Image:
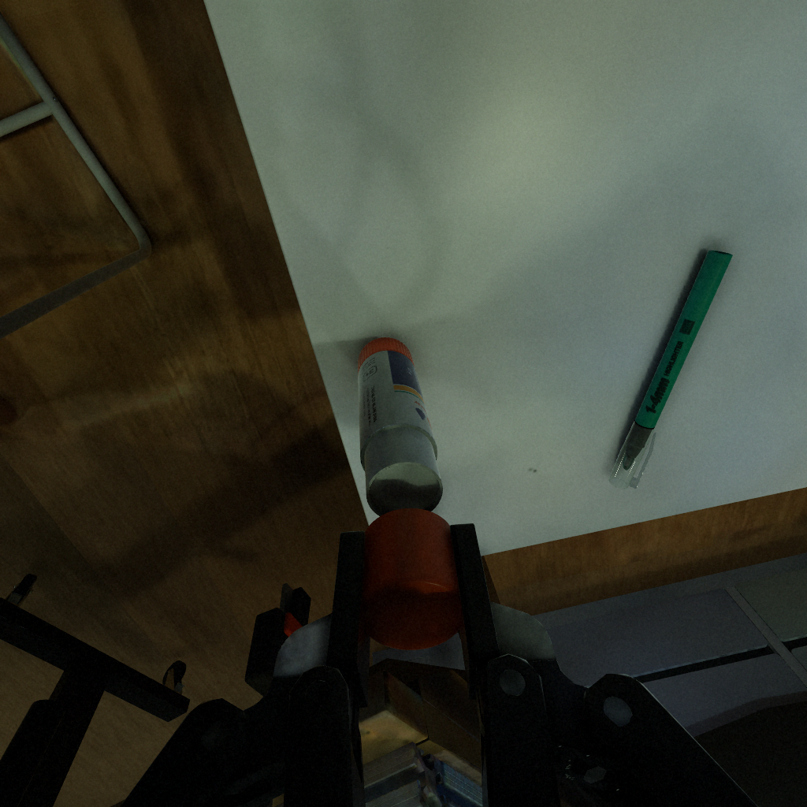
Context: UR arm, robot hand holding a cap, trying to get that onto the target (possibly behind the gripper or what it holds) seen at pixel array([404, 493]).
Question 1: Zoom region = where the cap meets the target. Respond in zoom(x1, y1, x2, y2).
zoom(250, 400, 520, 670)
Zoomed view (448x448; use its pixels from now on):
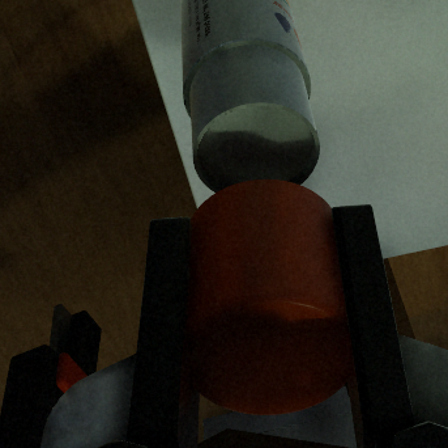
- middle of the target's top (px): (256, 154)
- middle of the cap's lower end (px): (263, 237)
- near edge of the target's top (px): (249, 103)
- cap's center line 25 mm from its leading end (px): (270, 361)
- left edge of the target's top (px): (193, 164)
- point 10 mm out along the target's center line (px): (262, 192)
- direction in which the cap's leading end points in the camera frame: [-0.03, -0.47, 0.88]
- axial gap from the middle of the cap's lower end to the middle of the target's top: 12 mm
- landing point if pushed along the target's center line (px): (256, 189)
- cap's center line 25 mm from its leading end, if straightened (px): (281, 363)
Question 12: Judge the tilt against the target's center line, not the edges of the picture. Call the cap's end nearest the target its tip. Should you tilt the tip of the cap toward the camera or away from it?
toward
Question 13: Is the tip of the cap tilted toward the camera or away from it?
away
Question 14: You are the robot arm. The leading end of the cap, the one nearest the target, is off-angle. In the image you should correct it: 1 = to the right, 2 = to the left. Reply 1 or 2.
2
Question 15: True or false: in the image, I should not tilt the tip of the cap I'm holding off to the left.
False
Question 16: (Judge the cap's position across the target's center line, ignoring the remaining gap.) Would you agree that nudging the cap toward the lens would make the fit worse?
No
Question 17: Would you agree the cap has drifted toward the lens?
No
